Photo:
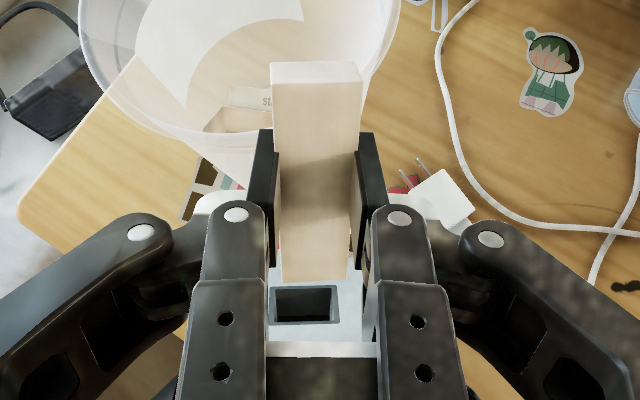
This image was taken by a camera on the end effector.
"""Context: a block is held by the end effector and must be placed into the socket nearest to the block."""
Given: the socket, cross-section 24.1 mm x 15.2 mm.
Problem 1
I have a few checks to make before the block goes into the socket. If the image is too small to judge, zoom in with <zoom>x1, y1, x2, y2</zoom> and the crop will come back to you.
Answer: <zoom>70, 20, 450, 400</zoom>
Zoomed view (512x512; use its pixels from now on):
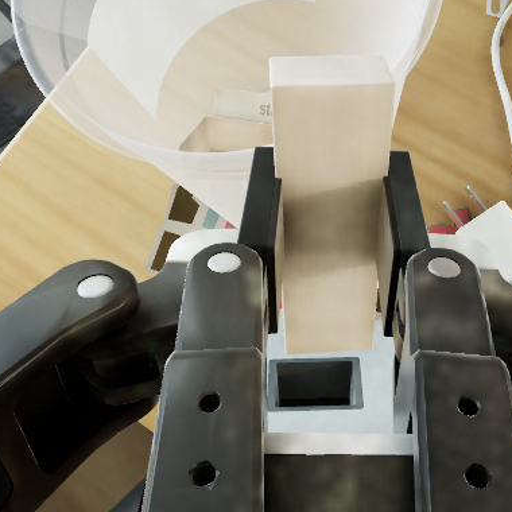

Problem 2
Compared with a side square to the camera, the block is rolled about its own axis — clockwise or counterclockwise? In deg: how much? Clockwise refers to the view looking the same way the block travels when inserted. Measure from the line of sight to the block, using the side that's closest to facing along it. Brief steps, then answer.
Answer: Across its leading end, its midline runs from (284, 335) to (368, 329)
Square to the camera, that would run from (284, 332) to (369, 333)
So it's rolled about 6° counterclockwise
Answer: 6° counterclockwise

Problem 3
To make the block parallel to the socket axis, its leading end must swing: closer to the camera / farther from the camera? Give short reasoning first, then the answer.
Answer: If it were straight, the block would be seen about 35° from end-on
It's seen about 42° from end-on
Its rear end leans 42 - 35 = 7° farther from the camera, so its leading end points closer to the camera
Answer: Farther

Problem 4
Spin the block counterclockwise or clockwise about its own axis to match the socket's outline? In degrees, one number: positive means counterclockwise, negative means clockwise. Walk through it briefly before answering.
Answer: Across its leading end, its midline runs from (284, 335) to (368, 329)
Matched to the socket, that would run from (284, 333) to (369, 331)
So it's rolled about 3° counterclockwise
Answer: -3

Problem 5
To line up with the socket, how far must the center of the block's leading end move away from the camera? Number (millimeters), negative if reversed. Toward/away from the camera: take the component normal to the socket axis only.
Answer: -0.5

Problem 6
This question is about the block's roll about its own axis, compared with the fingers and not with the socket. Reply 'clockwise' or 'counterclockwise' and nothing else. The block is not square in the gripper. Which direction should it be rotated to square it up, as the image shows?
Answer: clockwise

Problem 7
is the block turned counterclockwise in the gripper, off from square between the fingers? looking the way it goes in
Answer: yes
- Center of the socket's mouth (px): (315, 383)
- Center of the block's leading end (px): (326, 332)
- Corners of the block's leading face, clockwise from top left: (283, 316), (365, 311), (372, 350), (285, 356)
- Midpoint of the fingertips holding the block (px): (330, 187)
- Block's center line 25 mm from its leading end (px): (327, 264)
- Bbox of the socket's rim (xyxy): [274, 360, 356, 407]
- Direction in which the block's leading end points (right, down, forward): [-0.02, 0.77, 0.63]
